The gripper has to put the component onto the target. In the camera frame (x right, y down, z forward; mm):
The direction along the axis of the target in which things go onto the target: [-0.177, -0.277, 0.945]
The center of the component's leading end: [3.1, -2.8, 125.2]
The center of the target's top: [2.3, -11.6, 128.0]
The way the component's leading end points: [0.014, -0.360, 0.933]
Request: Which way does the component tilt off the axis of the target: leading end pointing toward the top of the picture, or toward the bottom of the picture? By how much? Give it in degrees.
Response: Up, 5 degrees
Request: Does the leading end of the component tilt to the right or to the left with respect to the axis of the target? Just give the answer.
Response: Right
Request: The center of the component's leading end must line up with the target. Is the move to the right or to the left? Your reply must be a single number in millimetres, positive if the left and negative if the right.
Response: 0
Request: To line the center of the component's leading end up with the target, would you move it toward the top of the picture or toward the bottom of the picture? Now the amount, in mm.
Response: Up, 8 mm
